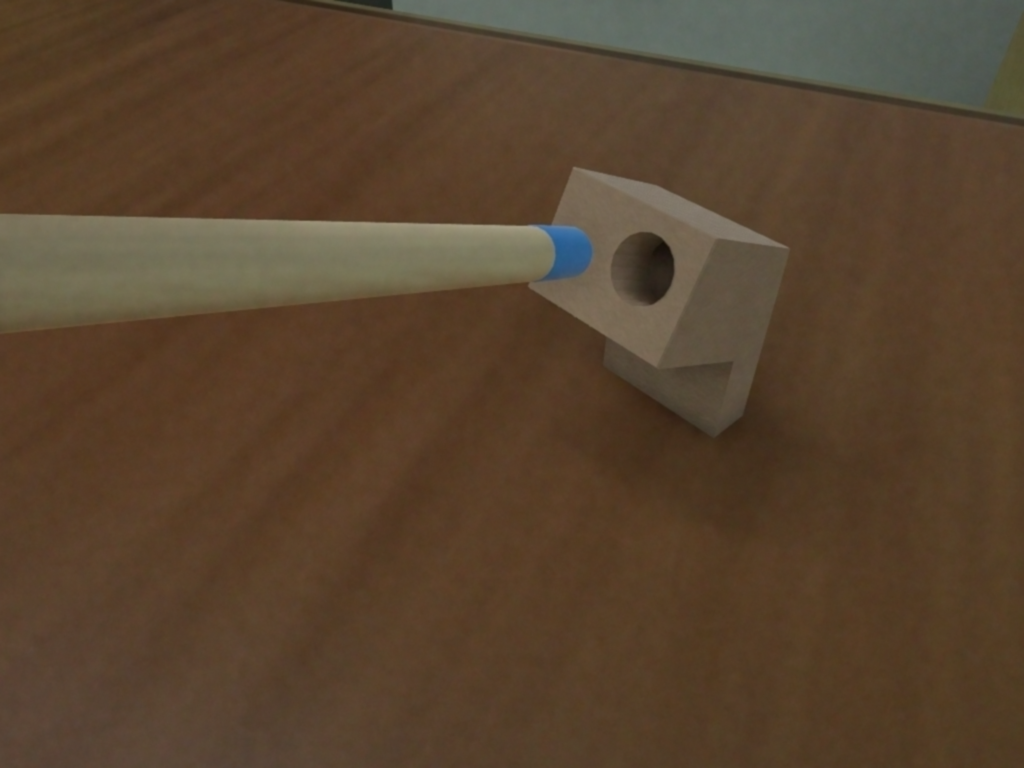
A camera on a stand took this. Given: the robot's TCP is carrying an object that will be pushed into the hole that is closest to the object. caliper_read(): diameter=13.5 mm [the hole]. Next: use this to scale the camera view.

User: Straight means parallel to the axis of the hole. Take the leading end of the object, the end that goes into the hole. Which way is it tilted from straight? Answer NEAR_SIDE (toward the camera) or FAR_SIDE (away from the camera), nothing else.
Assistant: FAR_SIDE

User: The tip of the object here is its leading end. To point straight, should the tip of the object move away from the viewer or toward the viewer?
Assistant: toward

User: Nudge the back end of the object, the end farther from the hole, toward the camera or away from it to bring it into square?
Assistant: Away from it

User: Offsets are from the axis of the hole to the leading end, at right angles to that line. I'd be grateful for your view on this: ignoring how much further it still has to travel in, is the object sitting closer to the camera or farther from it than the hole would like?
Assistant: closer

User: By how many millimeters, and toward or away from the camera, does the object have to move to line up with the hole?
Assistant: 2.0 mm away from the camera.

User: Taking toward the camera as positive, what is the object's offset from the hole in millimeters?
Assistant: 2.0 mm

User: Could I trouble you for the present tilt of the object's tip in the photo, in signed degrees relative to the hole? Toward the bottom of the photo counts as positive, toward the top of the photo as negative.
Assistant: -3°

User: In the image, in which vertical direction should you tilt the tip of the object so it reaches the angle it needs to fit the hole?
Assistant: Down

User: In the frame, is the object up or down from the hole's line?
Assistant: It's up from the line in the frame.

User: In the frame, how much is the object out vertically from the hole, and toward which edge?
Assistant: 2.0 mm, toward the top edge
